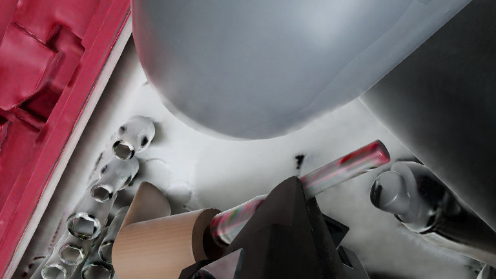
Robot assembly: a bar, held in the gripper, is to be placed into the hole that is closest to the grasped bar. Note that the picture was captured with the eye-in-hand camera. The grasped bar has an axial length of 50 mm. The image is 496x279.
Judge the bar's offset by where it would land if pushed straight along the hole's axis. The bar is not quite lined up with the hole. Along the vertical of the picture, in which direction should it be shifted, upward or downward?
Downward
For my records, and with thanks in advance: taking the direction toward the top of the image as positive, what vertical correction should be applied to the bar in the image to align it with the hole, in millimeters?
-2.5 mm
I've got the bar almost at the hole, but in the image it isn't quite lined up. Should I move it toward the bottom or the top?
bottom
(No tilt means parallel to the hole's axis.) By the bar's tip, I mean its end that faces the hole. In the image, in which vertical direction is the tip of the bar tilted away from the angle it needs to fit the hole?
Down
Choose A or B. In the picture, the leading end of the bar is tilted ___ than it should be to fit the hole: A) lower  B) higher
A
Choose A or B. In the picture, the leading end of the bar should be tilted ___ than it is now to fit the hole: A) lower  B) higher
B
